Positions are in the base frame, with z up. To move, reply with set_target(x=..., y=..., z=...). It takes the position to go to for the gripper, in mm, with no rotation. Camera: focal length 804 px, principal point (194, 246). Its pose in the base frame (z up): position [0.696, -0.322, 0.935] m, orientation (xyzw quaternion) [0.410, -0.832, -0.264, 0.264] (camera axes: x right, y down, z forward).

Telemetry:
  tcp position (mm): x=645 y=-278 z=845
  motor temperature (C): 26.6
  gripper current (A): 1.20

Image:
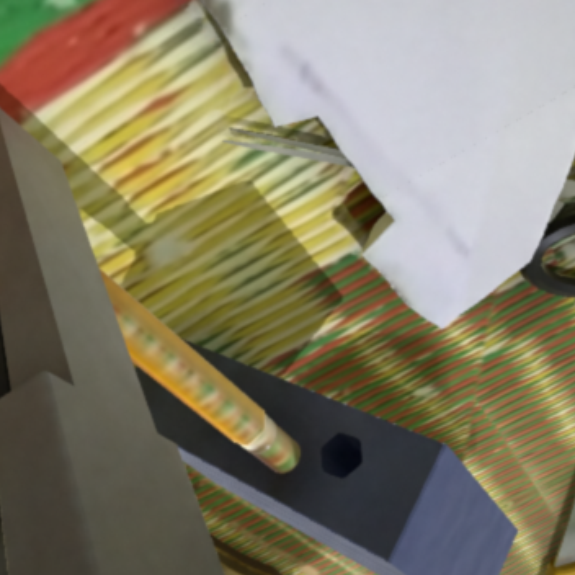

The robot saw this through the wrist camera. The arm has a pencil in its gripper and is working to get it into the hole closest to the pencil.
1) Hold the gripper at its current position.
set_target(x=645, y=-278, z=845)

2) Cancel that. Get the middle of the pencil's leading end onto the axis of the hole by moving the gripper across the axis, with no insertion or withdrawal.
set_target(x=645, y=-287, z=848)
